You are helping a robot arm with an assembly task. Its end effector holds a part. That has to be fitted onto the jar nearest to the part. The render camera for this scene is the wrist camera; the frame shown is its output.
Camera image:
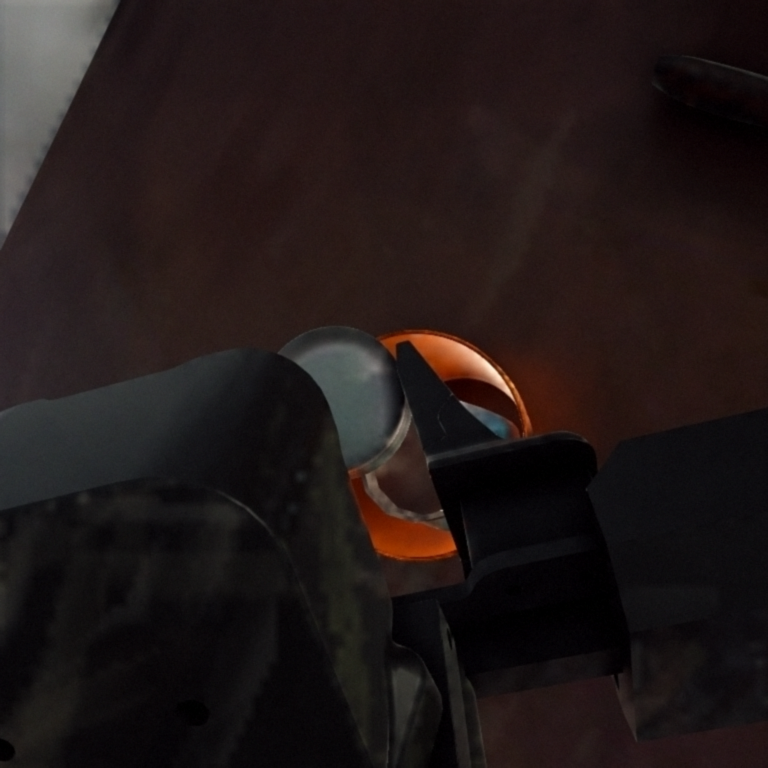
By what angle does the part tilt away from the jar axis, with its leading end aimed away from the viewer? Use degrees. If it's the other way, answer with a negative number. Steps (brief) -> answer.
Leading end at (340, 407)
10 mm back along its center line: (331, 399)
If it were straight, that would be at (326, 405)
The difference has a component of 4.3 px toward the viewer
At about 3.33 px/mm, that's 4.3 / 3.33 = 1.3 mm
Its tail end leans asin(1.3 / 10) = 7° that way, so its leading end points away from the viewer
Answer: 7
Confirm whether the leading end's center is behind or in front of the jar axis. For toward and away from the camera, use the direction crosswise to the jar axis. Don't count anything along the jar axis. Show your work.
Leading end at (340, 407), jar at (414, 461)
Gap along the axis ≈ 13.0 mm
Pushed straight on, it lands at (356, 410)
Its miss has a component of 59.8 px away from the viewer
Scale that way ≈ 3.13 px/mm
Offset = 59.8 / 3.13 = 19.1 mm
Answer: Behind
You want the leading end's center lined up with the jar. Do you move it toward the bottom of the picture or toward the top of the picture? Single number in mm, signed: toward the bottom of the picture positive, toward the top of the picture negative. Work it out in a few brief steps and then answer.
Leading end at (340, 407), jar at (414, 461)
Gap along the axis ≈ 13.0 mm
Pushed straight on, it lands at (356, 410)
Its miss has a component of 48.4 px toward the top of the picture
Scale that way ≈ 3.32 px/mm
Offset = 48.4 / 3.32 = 14.6 mm
Answer: 14.6
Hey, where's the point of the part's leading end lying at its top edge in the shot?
(347, 338)
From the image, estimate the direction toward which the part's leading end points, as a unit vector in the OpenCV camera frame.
[0.19, 0.26, 0.95]
